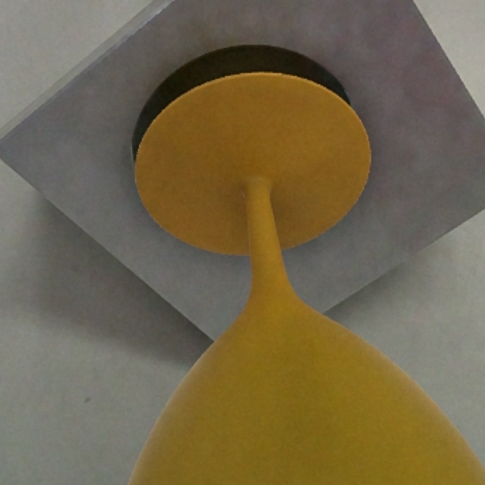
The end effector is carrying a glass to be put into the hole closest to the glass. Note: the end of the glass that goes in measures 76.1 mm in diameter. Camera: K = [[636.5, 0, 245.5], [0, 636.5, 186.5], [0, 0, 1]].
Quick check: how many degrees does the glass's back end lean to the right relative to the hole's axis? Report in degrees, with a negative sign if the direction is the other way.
-4
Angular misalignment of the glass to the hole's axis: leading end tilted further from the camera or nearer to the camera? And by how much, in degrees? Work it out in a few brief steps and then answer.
If it were straight, the glass would be seen about 31° from end-on
It's seen about 41° from end-on
Its back end leans 41 - 31 = 10° further from the camera, so its leading end points nearer to the camera
So: Nearer, 10°
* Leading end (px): (253, 172)
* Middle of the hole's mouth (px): (248, 157)
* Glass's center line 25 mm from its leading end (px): (261, 227)
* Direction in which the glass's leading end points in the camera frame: [-0.09, -0.67, 0.74]
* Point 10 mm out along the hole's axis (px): (252, 171)
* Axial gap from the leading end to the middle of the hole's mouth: 11.2 mm
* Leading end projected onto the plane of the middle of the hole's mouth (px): (249, 156)
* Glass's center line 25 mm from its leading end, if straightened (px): (265, 214)
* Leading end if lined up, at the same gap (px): (252, 173)
